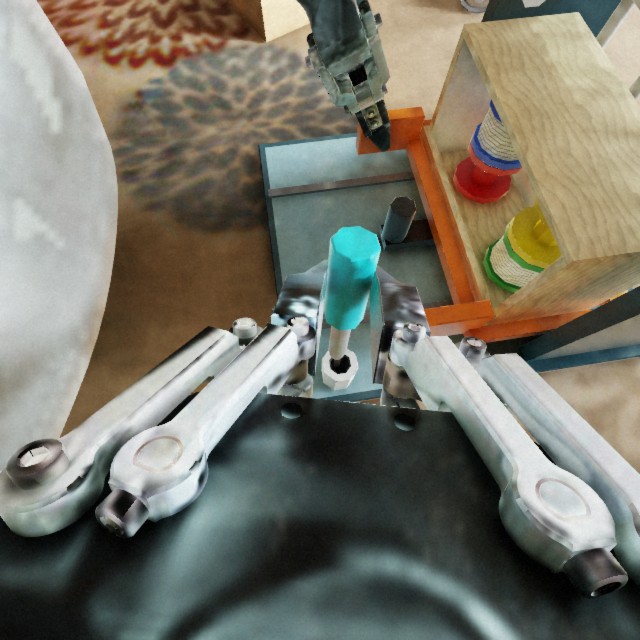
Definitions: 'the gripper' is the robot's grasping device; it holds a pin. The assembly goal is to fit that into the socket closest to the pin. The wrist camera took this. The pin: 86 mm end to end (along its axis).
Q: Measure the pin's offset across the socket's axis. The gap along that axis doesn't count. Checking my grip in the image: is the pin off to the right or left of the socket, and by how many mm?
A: Left, 3.5 mm
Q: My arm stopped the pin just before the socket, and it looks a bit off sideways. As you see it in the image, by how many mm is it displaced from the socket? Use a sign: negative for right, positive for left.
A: +3.5 mm
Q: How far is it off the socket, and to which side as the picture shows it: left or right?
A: 3.5 mm to the left
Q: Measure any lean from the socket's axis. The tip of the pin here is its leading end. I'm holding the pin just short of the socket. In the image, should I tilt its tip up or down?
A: Up
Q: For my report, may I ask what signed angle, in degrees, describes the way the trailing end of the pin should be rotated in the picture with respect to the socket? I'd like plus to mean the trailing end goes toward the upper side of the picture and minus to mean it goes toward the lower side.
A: -14°
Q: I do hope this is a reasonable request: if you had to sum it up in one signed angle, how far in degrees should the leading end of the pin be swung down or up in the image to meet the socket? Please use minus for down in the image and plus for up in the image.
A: +14°
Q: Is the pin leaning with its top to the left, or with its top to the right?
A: Top to the right
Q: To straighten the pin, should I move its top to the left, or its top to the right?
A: Top to the left
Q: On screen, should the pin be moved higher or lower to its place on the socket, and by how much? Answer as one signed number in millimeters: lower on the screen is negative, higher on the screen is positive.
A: +2.2 mm
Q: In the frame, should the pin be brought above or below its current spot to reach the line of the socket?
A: Above
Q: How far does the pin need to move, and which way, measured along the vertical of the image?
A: 2.2 mm toward the top
